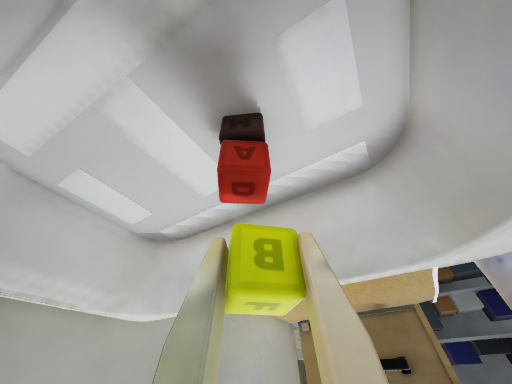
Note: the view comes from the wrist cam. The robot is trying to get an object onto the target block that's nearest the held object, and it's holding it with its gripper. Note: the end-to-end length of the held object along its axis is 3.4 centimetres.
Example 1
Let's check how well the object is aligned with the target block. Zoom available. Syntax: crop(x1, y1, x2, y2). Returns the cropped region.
crop(160, 100, 370, 310)
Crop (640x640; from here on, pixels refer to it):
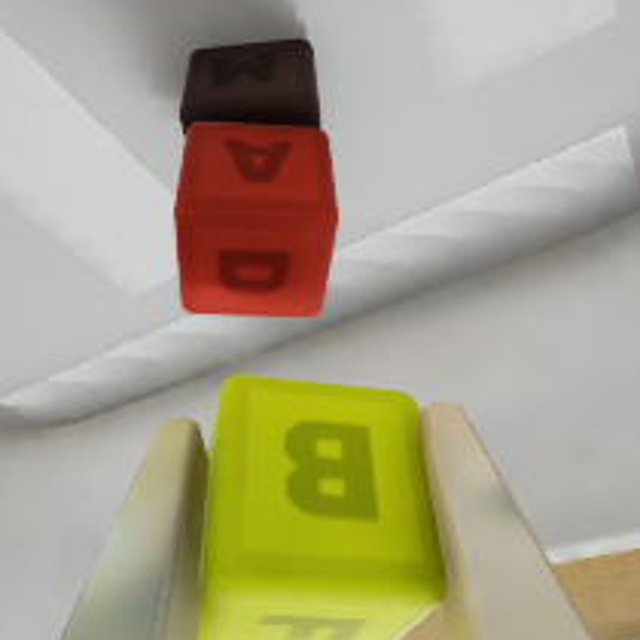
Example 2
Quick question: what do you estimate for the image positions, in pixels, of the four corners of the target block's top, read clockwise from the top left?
(176, 213), (337, 220), (319, 321), (183, 317)
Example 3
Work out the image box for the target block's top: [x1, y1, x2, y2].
[176, 213, 337, 321]
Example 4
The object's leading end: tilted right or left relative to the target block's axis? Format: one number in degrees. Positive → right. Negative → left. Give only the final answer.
1
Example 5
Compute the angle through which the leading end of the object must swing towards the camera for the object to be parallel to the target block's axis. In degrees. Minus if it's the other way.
1
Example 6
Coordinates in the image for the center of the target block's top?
(254, 272)
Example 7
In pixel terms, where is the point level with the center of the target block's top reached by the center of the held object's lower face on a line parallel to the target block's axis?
(297, 291)
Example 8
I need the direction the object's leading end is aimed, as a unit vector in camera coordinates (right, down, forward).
[-0.01, -0.72, 0.70]
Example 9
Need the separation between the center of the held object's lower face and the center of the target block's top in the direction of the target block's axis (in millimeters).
35
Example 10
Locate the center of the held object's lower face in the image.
(303, 426)
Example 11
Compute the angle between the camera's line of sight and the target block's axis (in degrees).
46
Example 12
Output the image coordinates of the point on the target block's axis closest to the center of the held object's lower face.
(252, 410)
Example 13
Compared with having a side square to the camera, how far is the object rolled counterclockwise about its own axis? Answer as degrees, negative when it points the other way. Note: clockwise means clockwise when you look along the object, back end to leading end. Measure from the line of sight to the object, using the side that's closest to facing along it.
-13
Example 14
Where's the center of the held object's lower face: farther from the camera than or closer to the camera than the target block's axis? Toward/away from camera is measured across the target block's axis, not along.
Farther
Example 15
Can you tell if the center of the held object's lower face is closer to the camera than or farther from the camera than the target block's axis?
Farther
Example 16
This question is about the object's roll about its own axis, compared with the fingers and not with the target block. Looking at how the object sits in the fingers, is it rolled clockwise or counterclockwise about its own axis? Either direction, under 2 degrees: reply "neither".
Clockwise
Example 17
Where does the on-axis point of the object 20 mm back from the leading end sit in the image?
(306, 533)
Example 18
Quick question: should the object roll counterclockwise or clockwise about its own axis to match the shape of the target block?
Counterclockwise
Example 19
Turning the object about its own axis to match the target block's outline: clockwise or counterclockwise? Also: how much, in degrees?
6 degrees counterclockwise
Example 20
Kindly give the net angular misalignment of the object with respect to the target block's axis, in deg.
2
